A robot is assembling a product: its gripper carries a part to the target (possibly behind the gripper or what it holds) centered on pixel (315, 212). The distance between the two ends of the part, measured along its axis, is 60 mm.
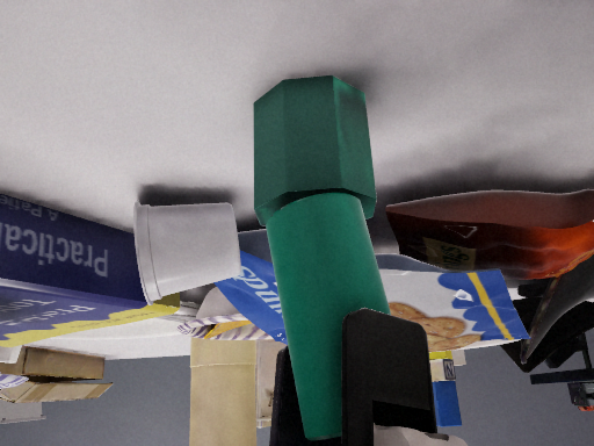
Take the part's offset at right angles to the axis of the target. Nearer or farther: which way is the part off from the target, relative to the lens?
Nearer
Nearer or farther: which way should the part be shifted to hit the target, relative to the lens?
Farther
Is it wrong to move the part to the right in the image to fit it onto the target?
No
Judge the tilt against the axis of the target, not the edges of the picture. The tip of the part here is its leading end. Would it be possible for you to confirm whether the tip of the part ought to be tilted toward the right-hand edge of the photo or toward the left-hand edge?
It ought to be tilted toward the right-hand edge.
